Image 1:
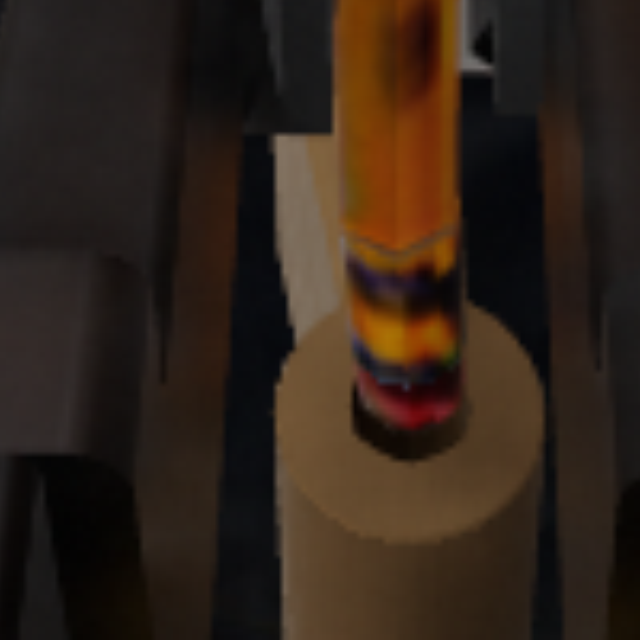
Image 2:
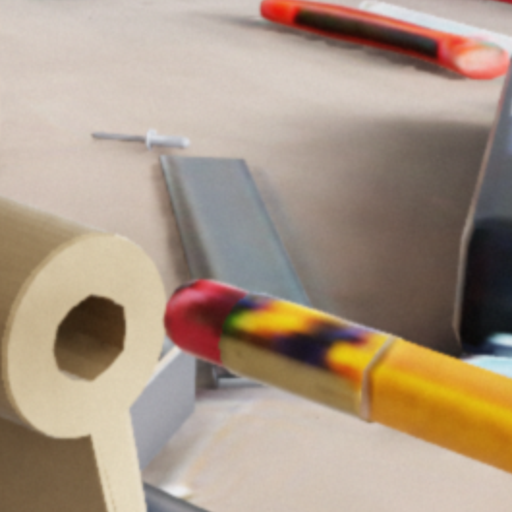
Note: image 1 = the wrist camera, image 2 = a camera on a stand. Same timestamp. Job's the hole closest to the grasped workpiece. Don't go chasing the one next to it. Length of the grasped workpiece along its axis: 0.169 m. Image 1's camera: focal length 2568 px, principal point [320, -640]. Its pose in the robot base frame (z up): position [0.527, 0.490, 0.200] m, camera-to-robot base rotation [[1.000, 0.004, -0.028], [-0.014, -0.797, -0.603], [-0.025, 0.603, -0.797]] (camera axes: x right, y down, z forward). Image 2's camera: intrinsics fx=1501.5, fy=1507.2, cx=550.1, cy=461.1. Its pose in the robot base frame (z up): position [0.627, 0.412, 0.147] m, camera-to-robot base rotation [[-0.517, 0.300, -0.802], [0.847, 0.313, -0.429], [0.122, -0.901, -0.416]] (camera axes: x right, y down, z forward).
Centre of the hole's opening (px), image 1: [409, 407]
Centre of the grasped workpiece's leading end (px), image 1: [410, 396]
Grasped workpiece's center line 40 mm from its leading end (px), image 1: [400, 39]
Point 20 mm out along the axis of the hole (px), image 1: [411, 255]
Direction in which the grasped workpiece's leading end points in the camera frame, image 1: [0.04, 0.80, 0.60]
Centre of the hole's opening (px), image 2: [91, 338]
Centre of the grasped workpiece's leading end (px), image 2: [185, 311]
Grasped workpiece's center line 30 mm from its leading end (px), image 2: [452, 407]
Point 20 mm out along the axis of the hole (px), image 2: [245, 398]
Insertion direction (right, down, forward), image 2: [-0.85, -0.31, 0.43]
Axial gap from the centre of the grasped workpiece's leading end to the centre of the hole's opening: 12 mm
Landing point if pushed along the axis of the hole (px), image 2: [91, 276]
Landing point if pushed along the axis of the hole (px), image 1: [409, 486]

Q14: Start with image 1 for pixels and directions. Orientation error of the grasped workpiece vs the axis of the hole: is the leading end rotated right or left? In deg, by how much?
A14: Right, 1°

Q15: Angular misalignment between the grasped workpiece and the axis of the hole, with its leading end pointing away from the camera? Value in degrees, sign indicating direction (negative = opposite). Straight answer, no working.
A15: 0

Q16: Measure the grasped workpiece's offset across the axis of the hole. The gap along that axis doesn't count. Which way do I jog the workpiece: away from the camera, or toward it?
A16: away

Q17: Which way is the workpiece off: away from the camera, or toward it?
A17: toward

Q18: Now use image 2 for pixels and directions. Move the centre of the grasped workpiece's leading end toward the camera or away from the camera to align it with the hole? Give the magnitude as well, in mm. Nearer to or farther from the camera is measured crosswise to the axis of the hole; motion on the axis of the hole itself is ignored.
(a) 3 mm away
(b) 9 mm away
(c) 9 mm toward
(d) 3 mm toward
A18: a
